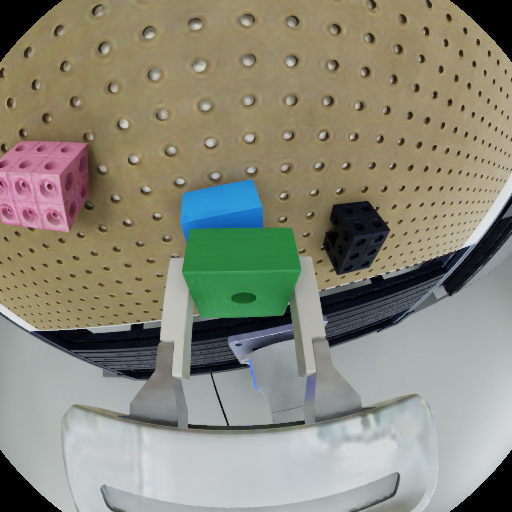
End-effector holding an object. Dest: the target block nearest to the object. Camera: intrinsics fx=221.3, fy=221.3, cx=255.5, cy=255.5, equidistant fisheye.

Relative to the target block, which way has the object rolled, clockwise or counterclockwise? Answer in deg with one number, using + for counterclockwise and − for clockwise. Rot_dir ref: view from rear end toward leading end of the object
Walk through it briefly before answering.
Across its leading end, its midline runs from (197, 259) to (285, 258)
Matched to the target block, that would run from (198, 262) to (285, 255)
So it's rolled about 5° clockwise
Answer: -5
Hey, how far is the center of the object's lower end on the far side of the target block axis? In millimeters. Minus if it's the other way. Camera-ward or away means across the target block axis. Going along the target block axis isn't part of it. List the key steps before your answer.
Leading end at (241, 258), target block at (225, 248)
Gap along the axis ≈ 8.5 mm
Pushed straight on, it lands at (239, 249)
Its miss has a component of 3.6 px to the far side
Scale that way ≈ 0.92 px/mm
Offset = 3.6 / 0.92 = 3.9 mm
Answer: 3.9
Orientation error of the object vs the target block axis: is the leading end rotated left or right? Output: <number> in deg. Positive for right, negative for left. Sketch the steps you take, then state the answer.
Leading end at (241, 258)
30 mm back along its center line: (241, 297)
If it were straight, that would be at (248, 296)
The difference has a component of 6.9 px left
At about 1.63 px/mm, that's 6.9 / 1.63 = 4.2 mm
Its rear end leans asin(4.2 / 30) = 8° that way, so its leading end points right
Answer: 8
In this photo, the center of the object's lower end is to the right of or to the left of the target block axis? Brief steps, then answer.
Leading end at (241, 258), target block at (225, 248)
Gap along the axis ≈ 8.5 mm
Pushed straight on, it lands at (239, 249)
Its miss has a component of 13.4 px right
Scale that way ≈ 1.42 px/mm
Offset = 13.4 / 1.42 = 9.4 mm
Answer: Right
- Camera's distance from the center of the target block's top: 15.5 cm
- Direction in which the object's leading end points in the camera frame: [-0.05, -0.79, 0.61]
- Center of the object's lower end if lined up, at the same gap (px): (226, 257)
